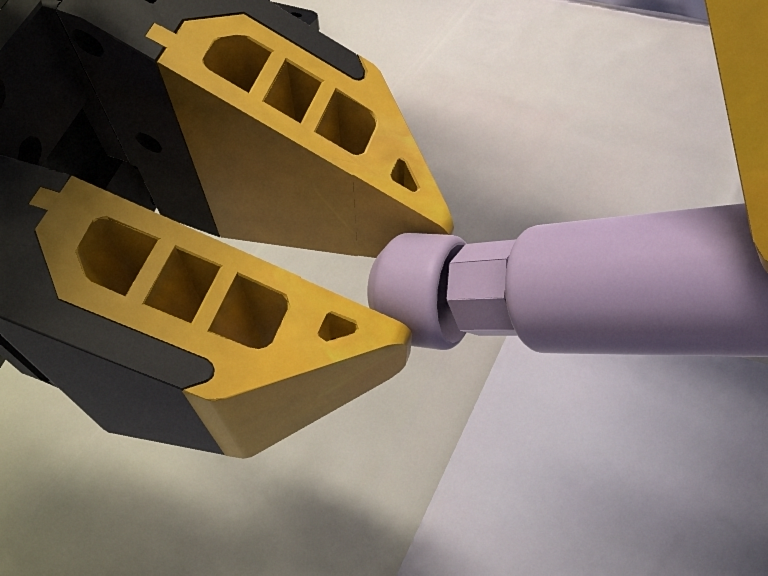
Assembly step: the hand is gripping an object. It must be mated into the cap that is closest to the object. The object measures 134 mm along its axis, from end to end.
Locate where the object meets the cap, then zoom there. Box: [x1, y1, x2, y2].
[330, 90, 760, 520]
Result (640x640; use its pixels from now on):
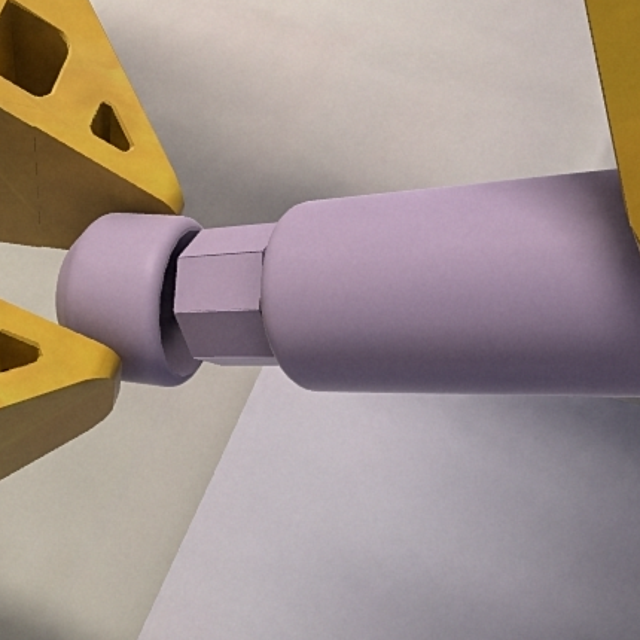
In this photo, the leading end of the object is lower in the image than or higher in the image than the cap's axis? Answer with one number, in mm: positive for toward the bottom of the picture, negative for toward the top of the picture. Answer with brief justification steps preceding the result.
Leading end at [212, 298], cap at [189, 303]
Gap along the axis ≈ 3.7 mm
Pushed straight in, it lands at [184, 295]
Its miss has a component of 7.0 px toward the top of the picture
Scale that way ≈ 8.05 px/mm
Offset = 7.0 / 8.05 = 0.9 mm
Answer: -0.9
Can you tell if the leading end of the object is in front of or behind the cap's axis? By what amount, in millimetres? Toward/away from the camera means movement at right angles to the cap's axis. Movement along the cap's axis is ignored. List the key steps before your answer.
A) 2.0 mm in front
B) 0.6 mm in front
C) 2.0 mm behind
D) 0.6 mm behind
Leading end at [212, 298], cap at [189, 303]
Gap along the axis ≈ 3.7 mm
Pushed straight in, it lands at [184, 295]
Its miss has a component of 6.5 px toward the viewer
Scale that way ≈ 3.19 px/mm
Offset = 6.5 / 3.19 = 2.0 mm
Answer: A
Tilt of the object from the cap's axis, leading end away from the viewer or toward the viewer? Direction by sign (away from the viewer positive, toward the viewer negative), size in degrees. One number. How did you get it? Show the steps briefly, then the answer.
If it were straight, the object would be seen about 68° from end-on
It's seen about 57° from end-on
Its back end leans 68 - 57 = 11° toward the viewer, so its leading end points away from the viewer
Answer: 11
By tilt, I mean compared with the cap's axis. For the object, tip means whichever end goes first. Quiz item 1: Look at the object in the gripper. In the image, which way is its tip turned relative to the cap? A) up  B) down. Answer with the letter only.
B
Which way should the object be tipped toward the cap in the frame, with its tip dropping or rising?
rising
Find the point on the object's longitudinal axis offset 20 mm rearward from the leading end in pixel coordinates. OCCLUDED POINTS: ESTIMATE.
[366, 290]
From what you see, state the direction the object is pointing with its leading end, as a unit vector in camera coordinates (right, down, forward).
[-0.77, 0.04, 0.64]
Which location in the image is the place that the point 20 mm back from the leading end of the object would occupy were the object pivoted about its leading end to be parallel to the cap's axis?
[376, 312]
